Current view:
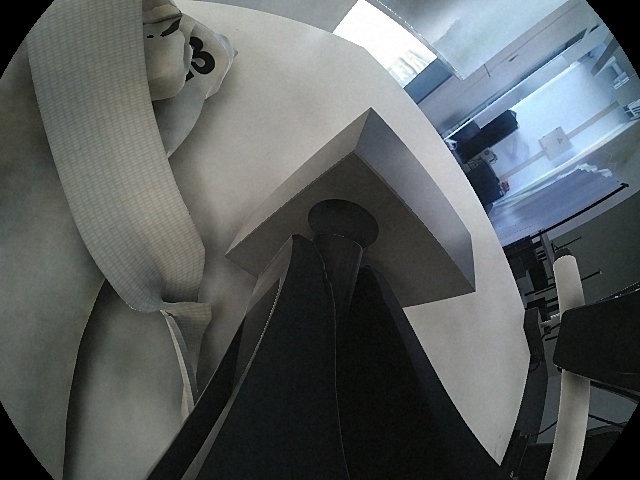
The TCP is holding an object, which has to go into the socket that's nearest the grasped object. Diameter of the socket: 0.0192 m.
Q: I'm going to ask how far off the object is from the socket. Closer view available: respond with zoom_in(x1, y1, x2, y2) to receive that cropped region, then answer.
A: zoom_in(290, 150, 440, 300)
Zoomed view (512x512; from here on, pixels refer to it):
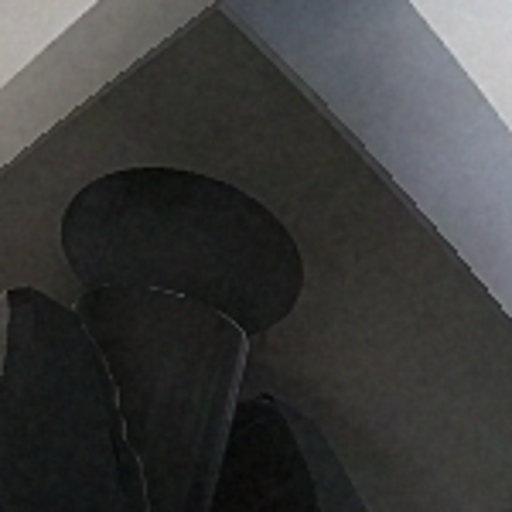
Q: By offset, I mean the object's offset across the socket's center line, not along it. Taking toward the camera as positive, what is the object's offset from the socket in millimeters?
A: -5 mm
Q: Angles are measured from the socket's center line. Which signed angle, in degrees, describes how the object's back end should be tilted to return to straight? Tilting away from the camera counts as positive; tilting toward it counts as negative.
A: -11°
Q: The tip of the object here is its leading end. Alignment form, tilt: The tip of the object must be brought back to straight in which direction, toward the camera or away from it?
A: The tip must be brought back 11° away from the camera.
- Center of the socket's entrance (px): (179, 262)
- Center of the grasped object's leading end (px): (161, 329)
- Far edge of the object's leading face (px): (149, 361)
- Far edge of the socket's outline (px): (157, 331)
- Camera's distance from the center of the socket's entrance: 6.5 cm
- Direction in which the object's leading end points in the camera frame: [0.27, -0.87, 0.42]
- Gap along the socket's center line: 3 mm
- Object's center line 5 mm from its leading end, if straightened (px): (144, 380)
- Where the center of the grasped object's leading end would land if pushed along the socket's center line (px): (170, 300)
